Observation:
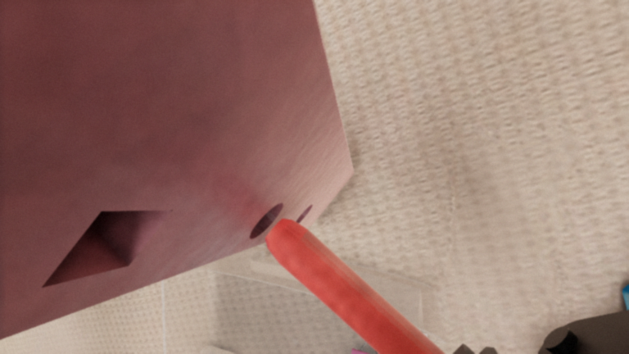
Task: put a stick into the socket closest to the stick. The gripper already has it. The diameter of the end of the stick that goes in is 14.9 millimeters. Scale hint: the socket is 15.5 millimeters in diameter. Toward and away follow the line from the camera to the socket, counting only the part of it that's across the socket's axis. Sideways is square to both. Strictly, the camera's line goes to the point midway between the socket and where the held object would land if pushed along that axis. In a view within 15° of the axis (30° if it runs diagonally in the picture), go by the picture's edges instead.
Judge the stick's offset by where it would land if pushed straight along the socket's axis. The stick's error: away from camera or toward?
Away from the camera.

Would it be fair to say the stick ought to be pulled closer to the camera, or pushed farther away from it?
pulled

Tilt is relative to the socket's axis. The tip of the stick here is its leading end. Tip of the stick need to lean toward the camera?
No

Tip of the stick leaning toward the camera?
Yes
